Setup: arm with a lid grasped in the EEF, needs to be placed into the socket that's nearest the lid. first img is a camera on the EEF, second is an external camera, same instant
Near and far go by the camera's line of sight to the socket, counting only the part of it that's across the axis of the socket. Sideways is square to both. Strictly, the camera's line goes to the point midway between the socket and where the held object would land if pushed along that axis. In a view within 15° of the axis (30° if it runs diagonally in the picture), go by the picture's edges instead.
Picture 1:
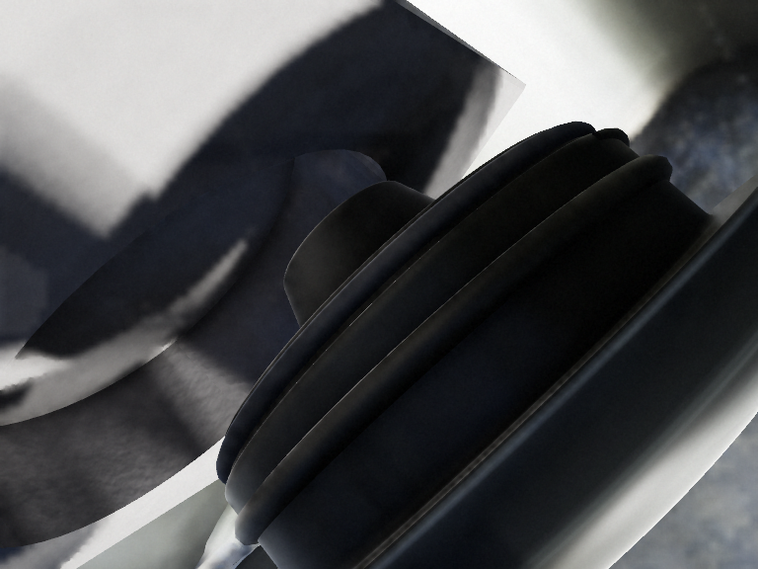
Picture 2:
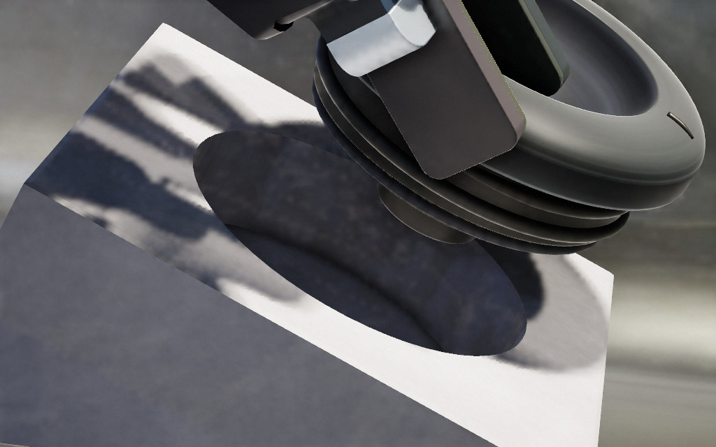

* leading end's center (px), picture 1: (343, 238)
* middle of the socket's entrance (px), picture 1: (219, 352)
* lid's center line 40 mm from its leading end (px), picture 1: (530, 434)
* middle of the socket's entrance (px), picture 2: (362, 237)
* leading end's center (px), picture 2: (426, 210)
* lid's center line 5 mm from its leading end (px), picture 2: (436, 191)
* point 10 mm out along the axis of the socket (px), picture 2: (385, 199)
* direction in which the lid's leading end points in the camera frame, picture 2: [-0.44, 0.78, 0.45]
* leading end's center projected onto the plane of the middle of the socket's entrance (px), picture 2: (419, 221)
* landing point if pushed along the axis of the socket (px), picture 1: (329, 226)
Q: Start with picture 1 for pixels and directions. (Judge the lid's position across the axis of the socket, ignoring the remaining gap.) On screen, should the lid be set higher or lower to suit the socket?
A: lower
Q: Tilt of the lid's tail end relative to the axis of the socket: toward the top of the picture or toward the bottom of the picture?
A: down
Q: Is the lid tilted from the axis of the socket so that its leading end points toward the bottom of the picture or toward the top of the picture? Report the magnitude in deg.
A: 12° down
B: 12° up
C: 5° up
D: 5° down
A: C
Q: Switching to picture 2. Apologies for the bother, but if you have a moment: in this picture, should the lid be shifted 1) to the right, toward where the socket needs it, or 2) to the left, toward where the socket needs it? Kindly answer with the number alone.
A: 2
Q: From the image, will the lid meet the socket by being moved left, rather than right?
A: Yes
